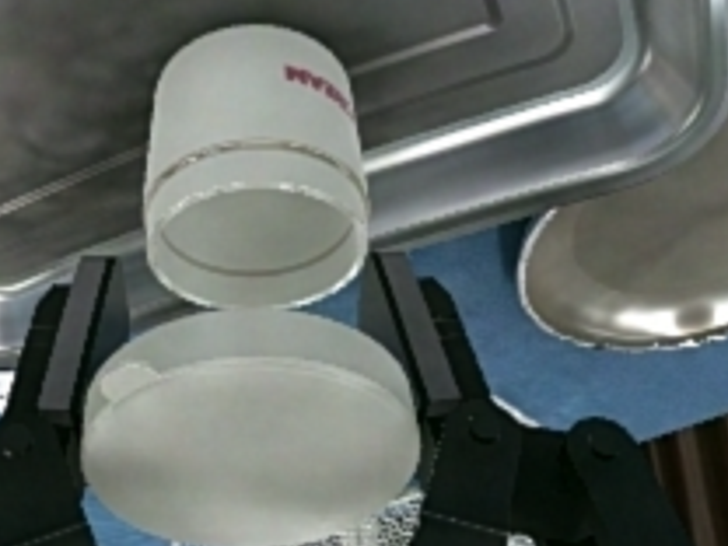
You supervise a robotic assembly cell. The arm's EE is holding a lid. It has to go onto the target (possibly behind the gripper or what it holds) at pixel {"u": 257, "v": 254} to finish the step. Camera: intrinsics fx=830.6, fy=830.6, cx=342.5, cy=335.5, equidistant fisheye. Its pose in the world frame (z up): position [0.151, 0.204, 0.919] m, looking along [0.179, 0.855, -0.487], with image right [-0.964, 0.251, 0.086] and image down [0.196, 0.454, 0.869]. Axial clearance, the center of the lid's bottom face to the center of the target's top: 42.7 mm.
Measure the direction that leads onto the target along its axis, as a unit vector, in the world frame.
[0.00, 0.00, -1.00]
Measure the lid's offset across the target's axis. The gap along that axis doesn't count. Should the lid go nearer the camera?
No
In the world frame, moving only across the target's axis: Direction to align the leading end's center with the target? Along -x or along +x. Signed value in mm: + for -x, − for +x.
-2.1
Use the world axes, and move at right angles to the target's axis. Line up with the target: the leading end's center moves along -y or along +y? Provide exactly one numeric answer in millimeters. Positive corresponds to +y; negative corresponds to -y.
14.3
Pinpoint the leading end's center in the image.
[249, 420]
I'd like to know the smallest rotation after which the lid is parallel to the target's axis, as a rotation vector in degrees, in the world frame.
[-12, 4, 0]
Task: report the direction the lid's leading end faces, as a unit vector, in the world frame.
[0.08, 0.20, -0.98]
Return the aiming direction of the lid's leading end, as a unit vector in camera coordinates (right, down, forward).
[-0.11, -0.74, 0.66]
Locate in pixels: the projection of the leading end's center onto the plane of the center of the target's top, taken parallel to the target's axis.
[242, 211]
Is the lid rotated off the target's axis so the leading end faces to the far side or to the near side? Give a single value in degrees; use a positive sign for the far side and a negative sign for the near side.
12
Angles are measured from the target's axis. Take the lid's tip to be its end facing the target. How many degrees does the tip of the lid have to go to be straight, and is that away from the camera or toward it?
12°, toward the camera
